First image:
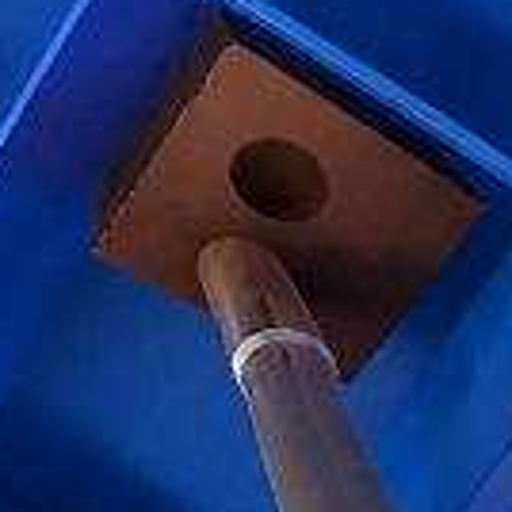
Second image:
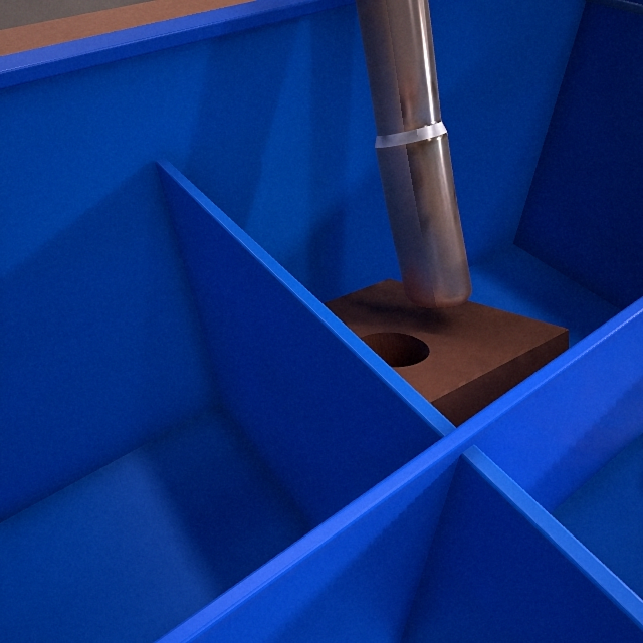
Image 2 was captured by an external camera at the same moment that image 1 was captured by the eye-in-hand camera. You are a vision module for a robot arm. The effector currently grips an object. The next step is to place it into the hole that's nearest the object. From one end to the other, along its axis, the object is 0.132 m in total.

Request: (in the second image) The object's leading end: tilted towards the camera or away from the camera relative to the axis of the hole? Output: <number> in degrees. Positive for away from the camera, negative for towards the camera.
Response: +1

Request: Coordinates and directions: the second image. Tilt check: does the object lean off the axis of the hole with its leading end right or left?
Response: Right

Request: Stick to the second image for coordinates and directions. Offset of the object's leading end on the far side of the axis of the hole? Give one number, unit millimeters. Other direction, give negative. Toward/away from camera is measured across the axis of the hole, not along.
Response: +14

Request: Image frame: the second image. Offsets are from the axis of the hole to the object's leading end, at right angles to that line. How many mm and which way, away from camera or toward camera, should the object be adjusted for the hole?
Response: 14 mm toward the camera.
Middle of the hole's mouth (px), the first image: (280, 180)
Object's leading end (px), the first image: (241, 269)
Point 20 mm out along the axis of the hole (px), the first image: (295, 215)
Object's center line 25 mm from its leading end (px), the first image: (261, 320)
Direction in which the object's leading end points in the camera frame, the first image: [-0.24, -0.37, 0.90]
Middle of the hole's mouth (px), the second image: (389, 348)
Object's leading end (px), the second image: (438, 298)
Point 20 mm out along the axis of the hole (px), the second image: (379, 278)
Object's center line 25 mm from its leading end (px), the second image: (424, 212)
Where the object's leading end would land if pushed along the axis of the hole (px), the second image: (440, 321)
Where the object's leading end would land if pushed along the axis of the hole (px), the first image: (237, 255)

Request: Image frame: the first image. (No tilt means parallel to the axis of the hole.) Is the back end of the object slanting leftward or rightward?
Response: It slants rightward.

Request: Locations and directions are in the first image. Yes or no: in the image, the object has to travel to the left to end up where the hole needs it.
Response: No

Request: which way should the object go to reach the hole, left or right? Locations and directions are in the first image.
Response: right

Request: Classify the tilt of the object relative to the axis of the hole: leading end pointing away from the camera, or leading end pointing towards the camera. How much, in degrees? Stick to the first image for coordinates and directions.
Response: 1° away
